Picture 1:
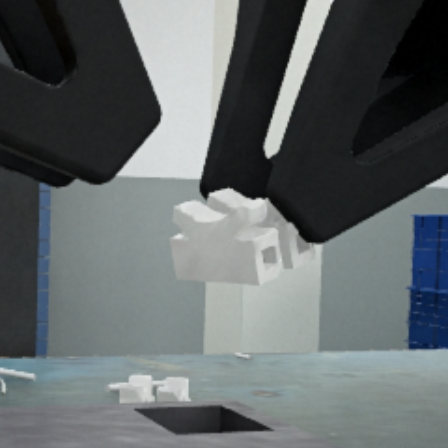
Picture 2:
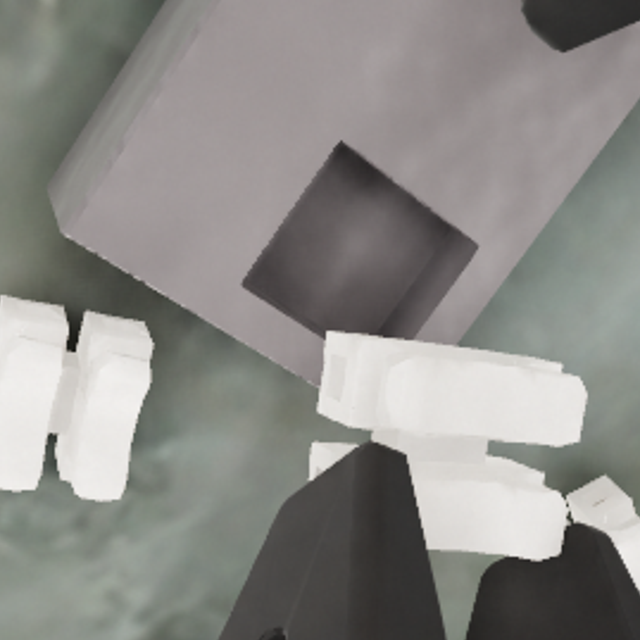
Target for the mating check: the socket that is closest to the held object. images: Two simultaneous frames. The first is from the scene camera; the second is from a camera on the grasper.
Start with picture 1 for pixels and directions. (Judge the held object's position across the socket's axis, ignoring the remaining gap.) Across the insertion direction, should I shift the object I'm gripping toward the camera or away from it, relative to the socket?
I should shift it toward the camera.

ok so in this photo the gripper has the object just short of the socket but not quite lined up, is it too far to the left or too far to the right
too far to the right

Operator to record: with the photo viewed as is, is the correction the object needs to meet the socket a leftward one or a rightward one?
Leftward

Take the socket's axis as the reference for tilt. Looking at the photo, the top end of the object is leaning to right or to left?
left

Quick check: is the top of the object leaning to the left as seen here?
Yes.

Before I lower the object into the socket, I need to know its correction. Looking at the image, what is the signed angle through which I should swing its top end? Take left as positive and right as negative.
-10.7°

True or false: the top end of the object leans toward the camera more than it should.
True

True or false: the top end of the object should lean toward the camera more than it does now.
False

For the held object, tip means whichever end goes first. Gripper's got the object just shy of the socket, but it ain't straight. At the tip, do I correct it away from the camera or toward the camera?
Toward
